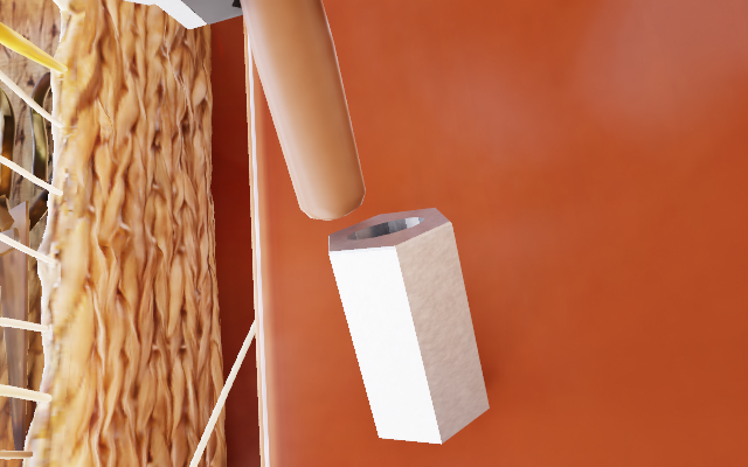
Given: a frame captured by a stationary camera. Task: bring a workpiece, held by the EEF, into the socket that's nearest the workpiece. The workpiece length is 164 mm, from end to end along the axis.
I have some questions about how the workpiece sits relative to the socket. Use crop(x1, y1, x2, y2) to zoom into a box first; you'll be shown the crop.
crop(190, 0, 560, 370)
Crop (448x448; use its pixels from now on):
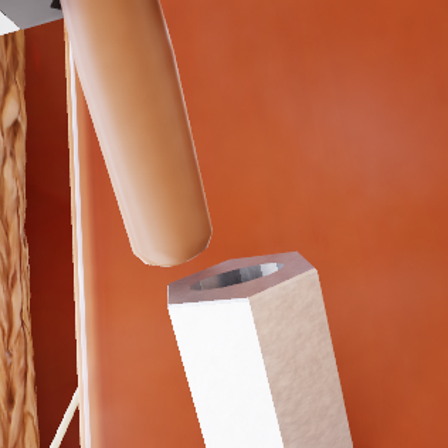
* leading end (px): (177, 259)
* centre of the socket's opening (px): (237, 276)
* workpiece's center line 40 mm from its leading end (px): (125, 59)
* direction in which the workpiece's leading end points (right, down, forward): [0.23, 0.94, 0.26]
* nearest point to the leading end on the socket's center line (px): (232, 255)
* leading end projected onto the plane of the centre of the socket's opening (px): (183, 279)

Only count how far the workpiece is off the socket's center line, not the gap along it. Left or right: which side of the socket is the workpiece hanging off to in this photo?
left

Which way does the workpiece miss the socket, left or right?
left

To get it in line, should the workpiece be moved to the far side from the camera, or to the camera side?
To the camera side, 8.6 mm.

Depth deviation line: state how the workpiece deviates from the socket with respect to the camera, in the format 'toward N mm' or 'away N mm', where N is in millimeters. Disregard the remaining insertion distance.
away 8.6 mm
